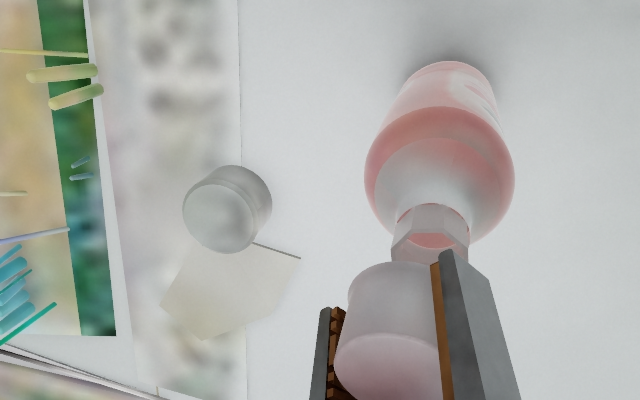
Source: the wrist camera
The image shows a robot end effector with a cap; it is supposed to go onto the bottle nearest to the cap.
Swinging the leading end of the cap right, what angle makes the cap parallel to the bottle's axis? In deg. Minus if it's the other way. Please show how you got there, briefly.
Leading end at x=406, y=306
20 mm back along its center line: x=397, y=370
If it were straight, that would be at x=399, y=355
The difference has a component of 0.0 px right
At about 4.48 px/mm, that's 0.0 / 4.48 = 0.0 mm
Its back end leans asin(0.0 / 20) = 0° that way
So: 0

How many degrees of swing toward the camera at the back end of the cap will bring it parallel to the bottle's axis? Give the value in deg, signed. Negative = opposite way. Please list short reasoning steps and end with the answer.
If it were straight, the cap would be seen about 33° from end-on
It's seen about 47° from end-on
Its back end leans 47 - 33 = 14° away from the camera, so its leading end points toward the camera
So: 14
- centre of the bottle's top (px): x=429, y=262
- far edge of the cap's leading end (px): x=402, y=346
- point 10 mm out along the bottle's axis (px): x=427, y=279
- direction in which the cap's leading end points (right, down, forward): [0.24, -0.57, 0.79]
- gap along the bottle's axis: 25.0 mm
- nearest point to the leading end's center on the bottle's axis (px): x=424, y=308
